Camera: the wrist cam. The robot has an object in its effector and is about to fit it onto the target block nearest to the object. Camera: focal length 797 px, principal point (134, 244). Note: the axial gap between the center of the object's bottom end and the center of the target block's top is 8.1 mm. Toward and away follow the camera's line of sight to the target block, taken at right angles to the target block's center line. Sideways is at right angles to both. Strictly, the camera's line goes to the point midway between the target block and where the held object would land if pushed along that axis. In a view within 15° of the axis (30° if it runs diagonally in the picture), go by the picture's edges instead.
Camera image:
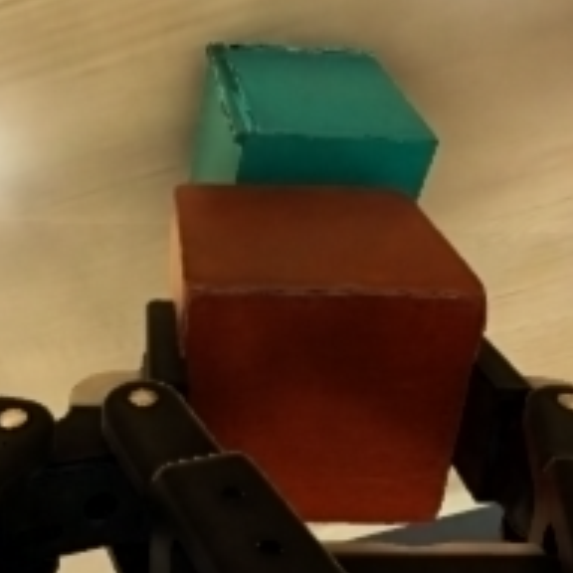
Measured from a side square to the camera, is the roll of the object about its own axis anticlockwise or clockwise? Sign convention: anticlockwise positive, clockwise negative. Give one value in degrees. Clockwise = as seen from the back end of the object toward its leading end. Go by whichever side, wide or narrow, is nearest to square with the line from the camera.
-22.0
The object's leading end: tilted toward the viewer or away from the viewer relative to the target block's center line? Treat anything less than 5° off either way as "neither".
Away
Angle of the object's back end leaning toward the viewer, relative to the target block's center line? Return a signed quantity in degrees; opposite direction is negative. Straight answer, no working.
+13.8
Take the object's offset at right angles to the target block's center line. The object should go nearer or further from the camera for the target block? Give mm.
Nearer, 6.4 mm.
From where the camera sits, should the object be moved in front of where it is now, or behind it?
in front
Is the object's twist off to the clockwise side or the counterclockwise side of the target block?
counterclockwise
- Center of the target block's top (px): (318, 220)
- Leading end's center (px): (277, 284)
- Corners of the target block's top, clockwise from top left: (239, 131), (442, 139), (385, 294), (207, 293)
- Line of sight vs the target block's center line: 39.9°
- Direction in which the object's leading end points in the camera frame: [0.00, -0.42, 0.91]
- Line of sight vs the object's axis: 29.2°
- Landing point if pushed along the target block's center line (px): (269, 263)
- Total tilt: 13.8°
